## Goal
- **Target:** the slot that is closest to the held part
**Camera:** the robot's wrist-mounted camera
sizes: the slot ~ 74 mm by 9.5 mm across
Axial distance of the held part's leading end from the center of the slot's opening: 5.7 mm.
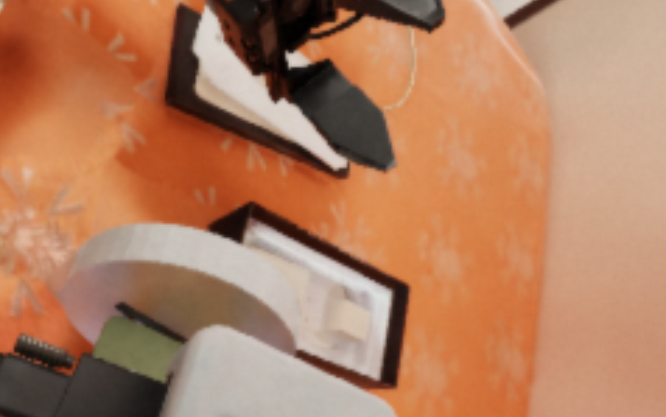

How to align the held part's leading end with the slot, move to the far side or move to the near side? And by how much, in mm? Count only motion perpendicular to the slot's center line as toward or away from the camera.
Hard to tell from this view: somewhere between 2.0 mm to the far side and 16.0 mm to the far side. A closer look or another angle would help.
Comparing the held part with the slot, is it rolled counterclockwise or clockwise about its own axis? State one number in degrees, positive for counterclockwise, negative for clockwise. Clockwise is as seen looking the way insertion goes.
15
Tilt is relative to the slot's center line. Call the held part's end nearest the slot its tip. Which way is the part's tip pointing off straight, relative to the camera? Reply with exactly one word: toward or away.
away
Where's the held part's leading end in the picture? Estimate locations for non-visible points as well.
(172, 342)
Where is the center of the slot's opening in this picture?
(174, 336)
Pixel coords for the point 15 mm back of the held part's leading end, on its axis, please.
(165, 365)
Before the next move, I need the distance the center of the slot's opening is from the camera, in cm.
24.4 cm
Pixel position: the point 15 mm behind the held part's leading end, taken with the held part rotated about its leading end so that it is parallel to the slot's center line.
(164, 367)
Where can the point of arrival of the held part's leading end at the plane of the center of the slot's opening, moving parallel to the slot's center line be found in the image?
(174, 333)
